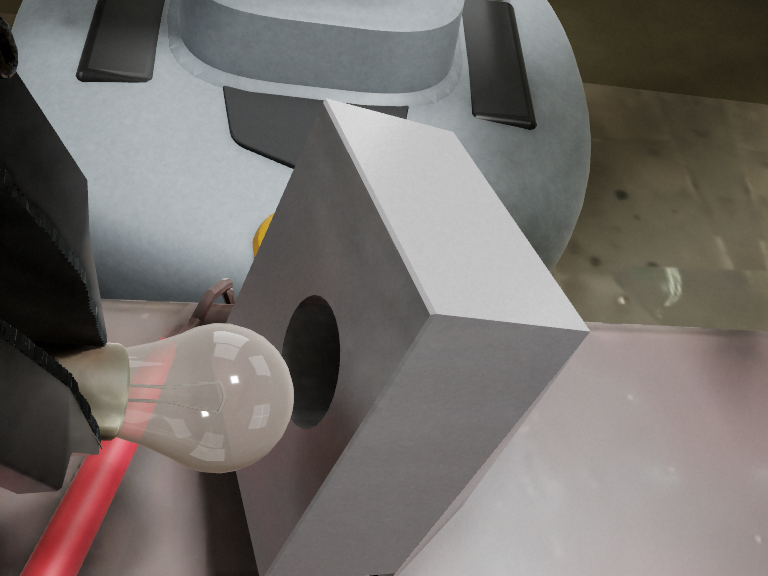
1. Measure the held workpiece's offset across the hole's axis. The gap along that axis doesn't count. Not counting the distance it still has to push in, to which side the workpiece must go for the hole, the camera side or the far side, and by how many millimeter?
To the far side, 8.2 mm.

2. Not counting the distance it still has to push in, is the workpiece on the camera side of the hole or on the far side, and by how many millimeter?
On the camera side, 8.2 mm.

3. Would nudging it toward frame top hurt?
No

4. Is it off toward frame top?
No

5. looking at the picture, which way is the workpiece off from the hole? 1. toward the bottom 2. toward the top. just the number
1
